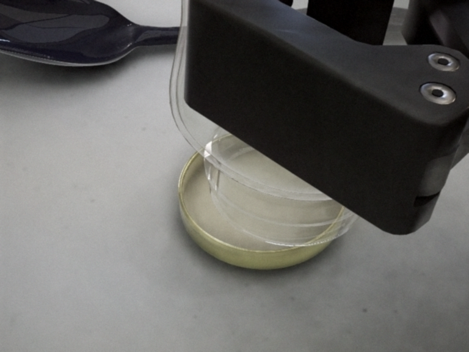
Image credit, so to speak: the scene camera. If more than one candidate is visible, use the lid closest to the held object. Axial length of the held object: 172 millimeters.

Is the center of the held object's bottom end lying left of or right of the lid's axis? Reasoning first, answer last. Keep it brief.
Bottom at x=286, y=191, lid at x=262, y=185
Gap along the axis ≈ 4.1 mm
Pushed straight in, it lands at x=285, y=198
Its miss has a component of 24.2 px right
Scale that way ≈ 2.58 px/mm
Offset = 24.2 / 2.58 = 9.4 mm
Answer: Right
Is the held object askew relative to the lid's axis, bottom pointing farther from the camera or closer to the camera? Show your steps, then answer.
If it were straight, the held object would be seen about 42° from end-on
It's seen about 48° from end-on
Its back end leans 48 - 42 = 6° farther from the camera, so its bottom points closer to the camera
Answer: Closer
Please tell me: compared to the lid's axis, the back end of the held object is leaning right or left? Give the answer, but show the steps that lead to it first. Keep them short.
Bottom at x=286, y=191
10 mm back along its center line: x=289, y=171
If it were straight, that would be at x=287, y=173
The difference has a component of 1.7 px right
At about 2.71 px/mm, that's 1.7 / 2.71 = 0.6 mm
Its back end leans asin(0.6 / 10) = 3° that way, so its bottom points left
Answer: Right
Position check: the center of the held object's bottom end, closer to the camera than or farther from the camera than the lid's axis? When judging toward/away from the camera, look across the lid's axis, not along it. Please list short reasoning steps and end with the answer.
Bottom at x=286, y=191, lid at x=262, y=185
Gap along the axis ≈ 4.1 mm
Pushed straight in, it lands at x=285, y=198
Its miss has a component of 11.3 px closer to the camera
Scale that way ≈ 1.91 px/mm
Offset = 11.3 / 1.91 = 5.9 mm
Answer: Closer
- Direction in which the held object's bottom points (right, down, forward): [-0.07, 0.75, 0.66]
